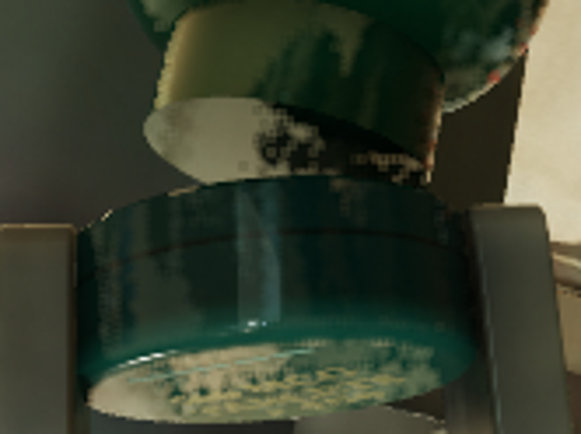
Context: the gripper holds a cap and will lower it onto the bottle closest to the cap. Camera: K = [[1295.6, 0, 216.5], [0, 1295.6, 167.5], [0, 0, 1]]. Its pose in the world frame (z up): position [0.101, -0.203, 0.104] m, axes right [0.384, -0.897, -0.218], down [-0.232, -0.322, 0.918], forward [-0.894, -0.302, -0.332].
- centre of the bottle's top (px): (284, 160)
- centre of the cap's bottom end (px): (263, 245)
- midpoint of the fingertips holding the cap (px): (266, 235)
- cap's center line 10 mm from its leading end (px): (272, 343)
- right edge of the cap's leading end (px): (459, 233)
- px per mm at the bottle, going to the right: 9.5
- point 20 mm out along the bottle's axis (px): (244, 343)
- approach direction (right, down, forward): [0.22, -0.92, 0.33]
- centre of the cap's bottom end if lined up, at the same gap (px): (263, 256)
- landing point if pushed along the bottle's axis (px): (284, 146)

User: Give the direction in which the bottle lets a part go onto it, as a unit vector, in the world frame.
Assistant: [0.00, 0.00, -1.00]

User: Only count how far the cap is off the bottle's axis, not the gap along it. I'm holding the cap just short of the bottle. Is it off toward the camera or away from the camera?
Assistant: It's off toward the camera.

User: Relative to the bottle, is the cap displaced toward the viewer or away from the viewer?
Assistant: Toward the viewer

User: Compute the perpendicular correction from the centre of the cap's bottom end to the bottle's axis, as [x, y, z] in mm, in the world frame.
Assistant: [-3.7, -1.7, 0.0]

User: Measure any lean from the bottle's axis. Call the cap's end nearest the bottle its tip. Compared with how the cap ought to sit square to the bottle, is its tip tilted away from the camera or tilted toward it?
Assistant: Away from the camera

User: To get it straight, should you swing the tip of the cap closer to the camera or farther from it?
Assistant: closer

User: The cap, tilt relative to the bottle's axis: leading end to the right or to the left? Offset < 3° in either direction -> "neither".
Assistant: left

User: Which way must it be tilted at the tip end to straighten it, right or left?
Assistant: right

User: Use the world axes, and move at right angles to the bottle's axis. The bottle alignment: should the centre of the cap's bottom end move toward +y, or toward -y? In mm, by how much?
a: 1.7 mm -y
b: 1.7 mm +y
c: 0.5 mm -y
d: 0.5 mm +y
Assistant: a

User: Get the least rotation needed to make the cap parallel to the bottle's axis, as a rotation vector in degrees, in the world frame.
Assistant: [-15, -8, 0]
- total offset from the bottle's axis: 4.1 mm
